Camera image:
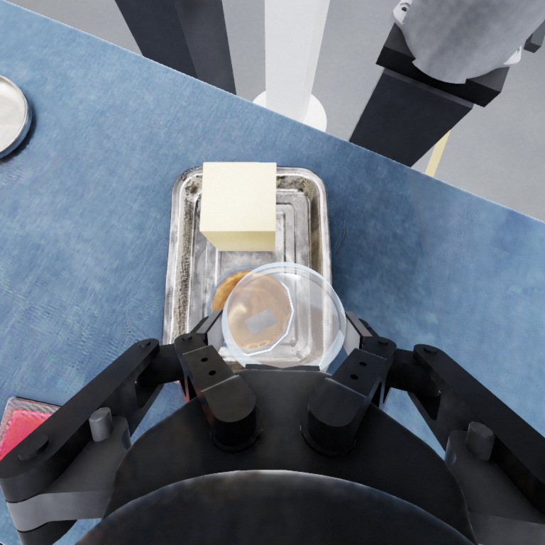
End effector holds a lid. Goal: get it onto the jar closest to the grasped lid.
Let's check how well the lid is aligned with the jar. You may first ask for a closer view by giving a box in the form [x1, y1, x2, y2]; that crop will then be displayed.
[160, 190, 400, 430]
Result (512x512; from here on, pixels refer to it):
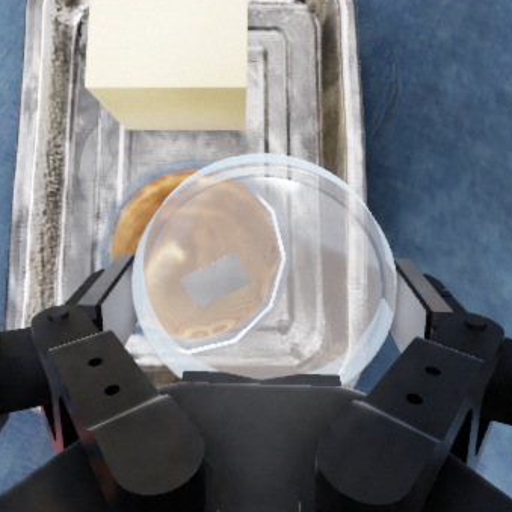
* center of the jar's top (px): [192, 255]
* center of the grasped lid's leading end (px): [262, 273]
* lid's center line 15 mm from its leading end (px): [261, 294]
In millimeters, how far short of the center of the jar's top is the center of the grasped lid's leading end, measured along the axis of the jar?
Unclear when looking along the axis: probably 22 to 41 mm. A side view would help.
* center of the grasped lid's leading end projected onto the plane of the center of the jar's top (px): [257, 268]
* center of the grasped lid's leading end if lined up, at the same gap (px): [184, 258]
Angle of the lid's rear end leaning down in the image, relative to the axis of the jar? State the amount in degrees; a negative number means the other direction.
+20.8
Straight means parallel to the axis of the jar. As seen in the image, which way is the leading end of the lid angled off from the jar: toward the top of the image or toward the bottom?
top
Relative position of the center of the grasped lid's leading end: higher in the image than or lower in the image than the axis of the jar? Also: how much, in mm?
lower, 5 mm
